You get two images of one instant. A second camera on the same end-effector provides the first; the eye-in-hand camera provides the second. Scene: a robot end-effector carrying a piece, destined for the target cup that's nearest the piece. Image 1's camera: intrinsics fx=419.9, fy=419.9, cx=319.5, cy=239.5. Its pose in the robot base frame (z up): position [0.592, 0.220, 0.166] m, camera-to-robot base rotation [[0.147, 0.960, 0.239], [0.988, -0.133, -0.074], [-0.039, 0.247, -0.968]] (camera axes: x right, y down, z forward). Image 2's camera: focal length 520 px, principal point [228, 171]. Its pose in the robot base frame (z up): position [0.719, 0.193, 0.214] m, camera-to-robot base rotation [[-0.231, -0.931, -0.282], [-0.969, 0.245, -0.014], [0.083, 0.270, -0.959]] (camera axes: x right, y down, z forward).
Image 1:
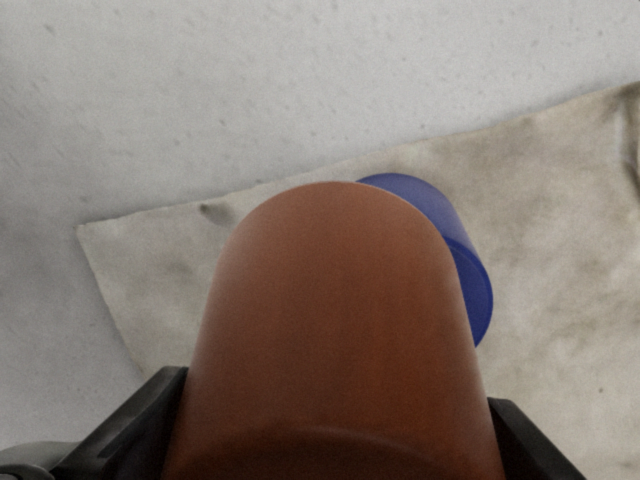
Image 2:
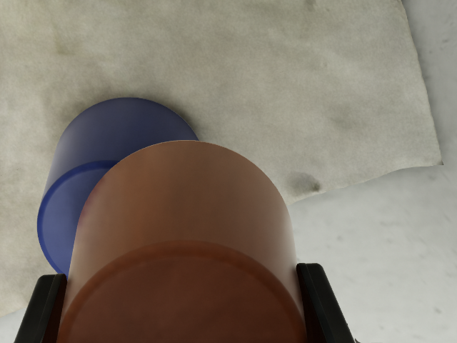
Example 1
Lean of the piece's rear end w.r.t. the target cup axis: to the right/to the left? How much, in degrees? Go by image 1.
1 degree left
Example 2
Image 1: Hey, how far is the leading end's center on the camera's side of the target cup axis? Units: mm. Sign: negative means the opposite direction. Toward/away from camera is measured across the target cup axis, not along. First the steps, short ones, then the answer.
Image 1: leading end at [334, 298], target cup at [415, 310]
Image 2: leading end at [186, 246], target cup at [110, 231]
Let g be the gap along the axis, d the offset away from image 1's camera, and s the offset to the right in image 1
s ≈ -25.1 mm
In image 1 it looks -13.0 mm out along the axis: 0.43 g + 0.88 d + 0.18 s = -13.0
In image 2 it looks -3.4 mm out along the axis: 0.4 g - 0.7 d + 0.59 s = -3.4
Solving: g = 6.3 mm, d = -12.7 mm
Answer: 12.7
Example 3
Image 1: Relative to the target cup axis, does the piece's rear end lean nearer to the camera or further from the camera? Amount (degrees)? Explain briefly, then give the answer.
If it were straight, the piece would be seen about 22° from end-on
It's seen about 28° from end-on
Its rear end leans 28 - 22 = 6° further from the camera, so its leading end points nearer to the camera
Answer: 6 degrees further
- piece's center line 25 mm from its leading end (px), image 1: [333, 342]
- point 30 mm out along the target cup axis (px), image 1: [435, 355]
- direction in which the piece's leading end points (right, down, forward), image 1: [0.04, -0.35, 0.94]
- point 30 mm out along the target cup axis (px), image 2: [97, 268]
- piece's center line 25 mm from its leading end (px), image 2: [185, 270]
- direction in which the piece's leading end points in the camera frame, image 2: [-0.07, -0.17, 0.98]
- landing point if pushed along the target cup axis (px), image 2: [186, 239]
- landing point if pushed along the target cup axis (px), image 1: [334, 291]
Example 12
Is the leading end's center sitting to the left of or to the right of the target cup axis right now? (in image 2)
right
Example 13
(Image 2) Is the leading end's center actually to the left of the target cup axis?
no
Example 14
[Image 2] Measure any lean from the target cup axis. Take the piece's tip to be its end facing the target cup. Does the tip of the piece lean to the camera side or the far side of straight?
It leans to the far side, by 6°.
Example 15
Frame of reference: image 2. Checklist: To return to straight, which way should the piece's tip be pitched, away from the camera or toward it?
The tip should be pitched 6° toward the camera.
